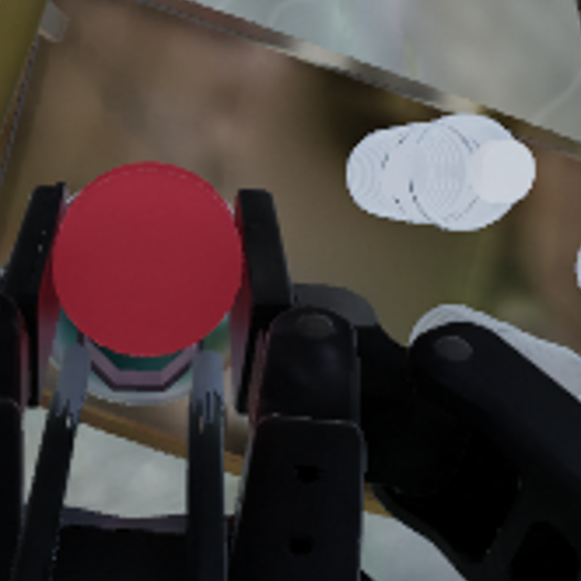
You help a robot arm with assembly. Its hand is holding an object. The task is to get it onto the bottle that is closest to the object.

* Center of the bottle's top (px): (141, 331)
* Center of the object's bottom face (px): (147, 252)
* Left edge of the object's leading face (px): (56, 252)
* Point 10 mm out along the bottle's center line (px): (140, 342)

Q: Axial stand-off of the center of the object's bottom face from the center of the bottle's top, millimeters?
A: Can't tell exactly from nearly end-on: probably 0 to 10 mm. A side view would help.
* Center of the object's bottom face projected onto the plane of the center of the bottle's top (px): (148, 248)
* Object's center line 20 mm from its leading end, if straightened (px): (146, 265)

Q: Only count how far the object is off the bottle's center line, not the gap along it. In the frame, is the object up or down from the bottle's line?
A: It's up from the line in the frame.

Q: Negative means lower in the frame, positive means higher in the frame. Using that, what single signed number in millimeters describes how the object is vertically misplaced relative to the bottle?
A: +16.0 mm
